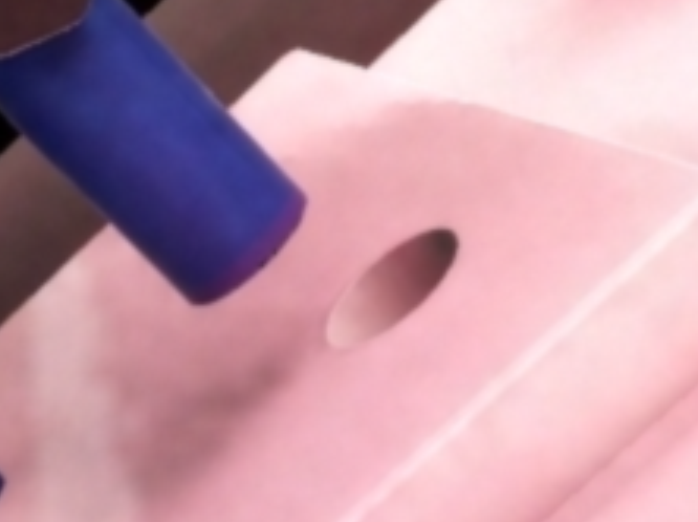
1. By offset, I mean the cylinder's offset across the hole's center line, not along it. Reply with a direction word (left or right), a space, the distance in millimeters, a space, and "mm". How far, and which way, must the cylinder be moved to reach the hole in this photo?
right 8.0 mm
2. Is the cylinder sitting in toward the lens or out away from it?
in
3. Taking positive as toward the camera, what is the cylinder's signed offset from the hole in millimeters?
+2.9 mm
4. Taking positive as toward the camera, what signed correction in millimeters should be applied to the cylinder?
-2.9 mm
